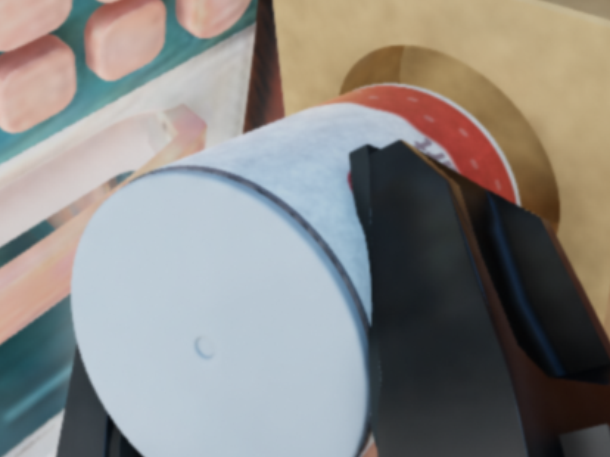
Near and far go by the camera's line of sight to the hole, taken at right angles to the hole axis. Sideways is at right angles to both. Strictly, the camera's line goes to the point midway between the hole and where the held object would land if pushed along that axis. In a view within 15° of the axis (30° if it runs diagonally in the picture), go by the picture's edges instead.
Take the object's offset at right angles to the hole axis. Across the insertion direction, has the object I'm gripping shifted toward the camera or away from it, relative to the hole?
It has shifted away from the camera.

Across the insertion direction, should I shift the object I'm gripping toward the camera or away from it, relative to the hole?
I should shift it toward the camera.

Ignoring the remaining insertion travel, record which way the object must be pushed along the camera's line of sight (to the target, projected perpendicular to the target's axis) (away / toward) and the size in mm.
Toward, 1 mm

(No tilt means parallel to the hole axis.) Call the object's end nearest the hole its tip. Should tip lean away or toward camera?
toward

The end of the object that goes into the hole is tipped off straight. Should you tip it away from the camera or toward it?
toward

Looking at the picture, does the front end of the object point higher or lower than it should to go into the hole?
lower

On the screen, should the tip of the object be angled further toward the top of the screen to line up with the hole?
Yes

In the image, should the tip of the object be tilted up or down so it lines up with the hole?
up

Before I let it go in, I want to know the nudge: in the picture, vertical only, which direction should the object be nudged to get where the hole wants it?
Up
